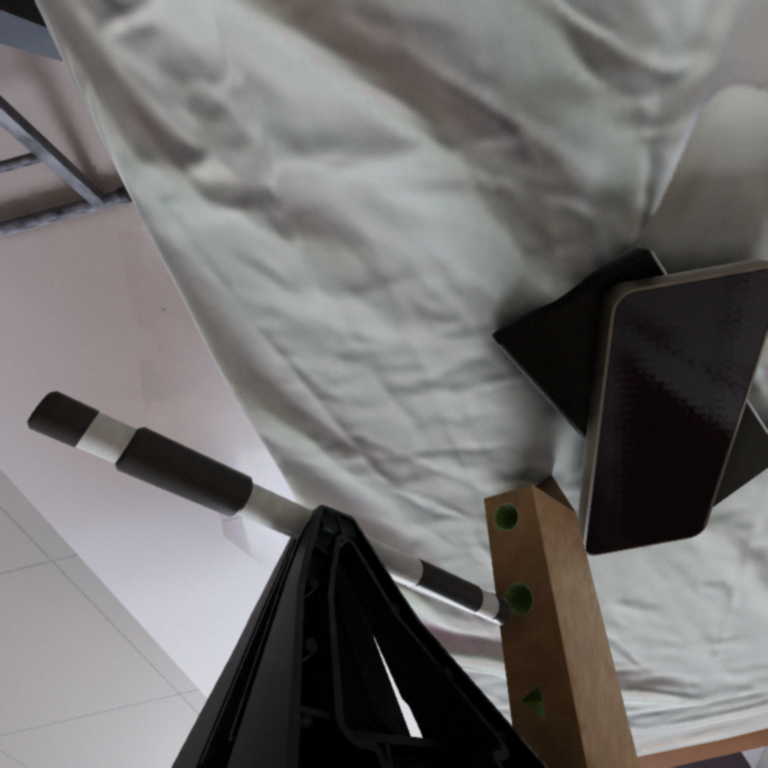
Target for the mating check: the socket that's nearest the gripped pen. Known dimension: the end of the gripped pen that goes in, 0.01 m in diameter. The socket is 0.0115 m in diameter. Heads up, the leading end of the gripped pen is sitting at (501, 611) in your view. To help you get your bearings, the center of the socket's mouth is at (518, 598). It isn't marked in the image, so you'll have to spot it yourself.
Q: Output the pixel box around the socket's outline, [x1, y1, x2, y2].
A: [506, 583, 532, 614]
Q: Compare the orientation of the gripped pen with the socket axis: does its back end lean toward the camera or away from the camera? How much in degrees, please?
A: 8.8° away
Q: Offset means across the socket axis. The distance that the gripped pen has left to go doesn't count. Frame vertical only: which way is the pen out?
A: Toward the bottom
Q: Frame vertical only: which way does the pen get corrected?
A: Toward the top
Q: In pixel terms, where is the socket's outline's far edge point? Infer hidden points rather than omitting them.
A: (506, 595)
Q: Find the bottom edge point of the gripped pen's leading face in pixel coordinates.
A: (498, 625)
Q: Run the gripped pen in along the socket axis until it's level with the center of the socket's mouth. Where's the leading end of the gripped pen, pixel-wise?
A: (516, 615)
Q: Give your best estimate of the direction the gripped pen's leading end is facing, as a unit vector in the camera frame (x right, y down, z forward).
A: [0.75, 0.51, 0.43]
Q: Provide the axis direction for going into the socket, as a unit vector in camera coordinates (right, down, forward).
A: [0.68, 0.44, 0.59]
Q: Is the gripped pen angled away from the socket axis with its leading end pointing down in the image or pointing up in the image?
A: Down
